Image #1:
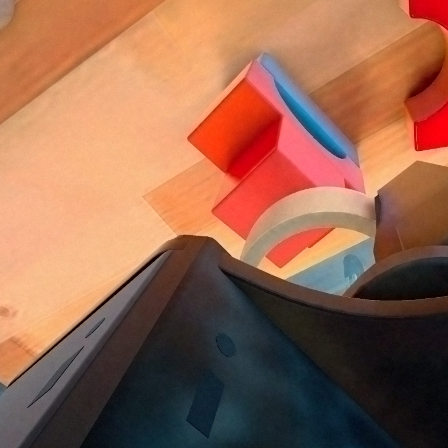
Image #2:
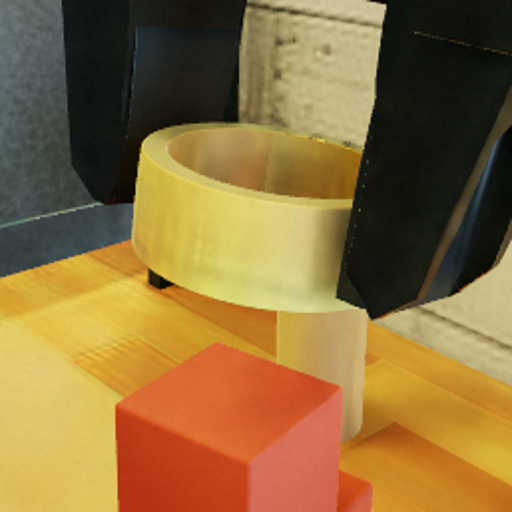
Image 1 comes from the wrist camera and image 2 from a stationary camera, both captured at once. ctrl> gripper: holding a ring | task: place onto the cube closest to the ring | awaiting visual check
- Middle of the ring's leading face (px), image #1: [327, 267]
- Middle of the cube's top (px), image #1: [278, 214]
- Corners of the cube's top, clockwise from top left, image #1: [208, 212], [276, 147], [348, 215], [280, 270]
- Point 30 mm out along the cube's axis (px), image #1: [270, 273]
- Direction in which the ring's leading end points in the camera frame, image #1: [0.00, -0.46, 0.89]
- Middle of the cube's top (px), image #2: [231, 393]
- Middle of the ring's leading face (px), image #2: [267, 253]
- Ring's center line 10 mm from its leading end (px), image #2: [276, 191]
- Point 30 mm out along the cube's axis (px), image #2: [230, 235]
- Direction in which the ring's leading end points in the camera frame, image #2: [-0.14, 0.93, 0.33]
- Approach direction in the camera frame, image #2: [-0.01, 0.93, 0.36]
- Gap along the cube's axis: 32 mm
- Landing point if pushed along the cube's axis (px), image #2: [265, 435]
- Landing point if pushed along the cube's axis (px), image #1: [325, 204]

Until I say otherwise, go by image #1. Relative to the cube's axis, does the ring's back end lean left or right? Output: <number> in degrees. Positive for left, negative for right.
0

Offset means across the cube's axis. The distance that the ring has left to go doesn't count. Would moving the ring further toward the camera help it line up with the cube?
No

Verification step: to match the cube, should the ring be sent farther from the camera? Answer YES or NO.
YES

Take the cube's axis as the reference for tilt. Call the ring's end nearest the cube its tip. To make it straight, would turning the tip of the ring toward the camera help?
Yes

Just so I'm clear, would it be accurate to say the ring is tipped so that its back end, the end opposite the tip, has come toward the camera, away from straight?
Yes
